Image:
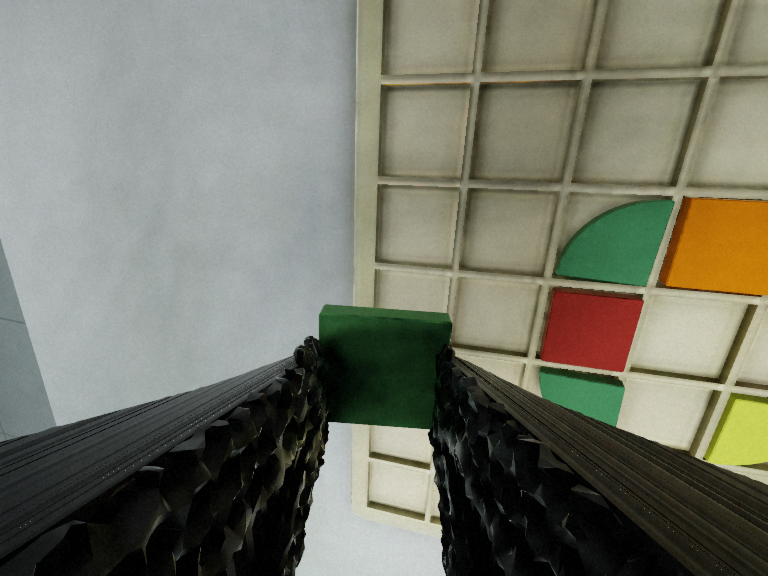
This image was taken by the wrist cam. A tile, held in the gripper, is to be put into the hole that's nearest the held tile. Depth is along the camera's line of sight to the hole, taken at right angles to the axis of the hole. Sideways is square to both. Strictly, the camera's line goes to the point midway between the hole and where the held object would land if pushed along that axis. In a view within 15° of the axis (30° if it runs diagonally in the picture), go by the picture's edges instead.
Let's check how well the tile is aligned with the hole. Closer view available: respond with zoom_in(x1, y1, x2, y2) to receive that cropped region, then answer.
zoom_in(190, 110, 500, 420)
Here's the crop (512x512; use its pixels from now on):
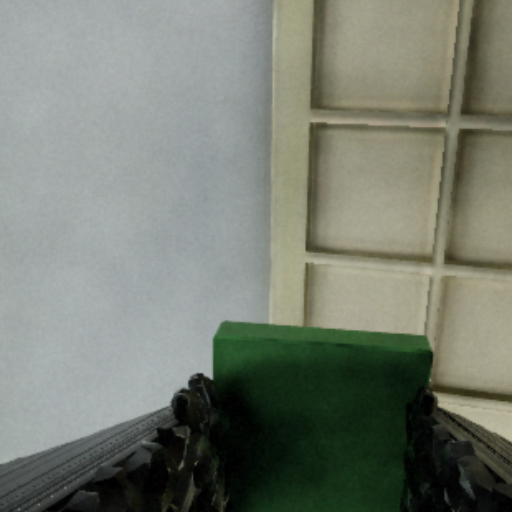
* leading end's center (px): [317, 417]
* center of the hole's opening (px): [362, 326]
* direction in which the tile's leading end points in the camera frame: [0.03, -0.34, 0.94]
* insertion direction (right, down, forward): [0.24, -0.31, 0.92]
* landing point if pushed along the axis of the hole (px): [378, 290]
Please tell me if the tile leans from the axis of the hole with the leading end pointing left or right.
left
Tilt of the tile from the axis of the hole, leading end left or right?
left
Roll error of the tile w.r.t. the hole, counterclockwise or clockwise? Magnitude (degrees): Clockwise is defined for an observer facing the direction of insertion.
2 degrees clockwise
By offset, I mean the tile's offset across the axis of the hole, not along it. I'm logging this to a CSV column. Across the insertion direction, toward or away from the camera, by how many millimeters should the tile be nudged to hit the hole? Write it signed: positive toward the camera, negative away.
-9.4
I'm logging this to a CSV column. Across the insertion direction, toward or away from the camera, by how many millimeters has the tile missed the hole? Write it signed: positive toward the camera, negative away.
9.4
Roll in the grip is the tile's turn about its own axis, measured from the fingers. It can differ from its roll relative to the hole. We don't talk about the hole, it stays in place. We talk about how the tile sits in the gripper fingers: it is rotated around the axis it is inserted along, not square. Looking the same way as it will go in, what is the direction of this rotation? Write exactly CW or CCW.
CW
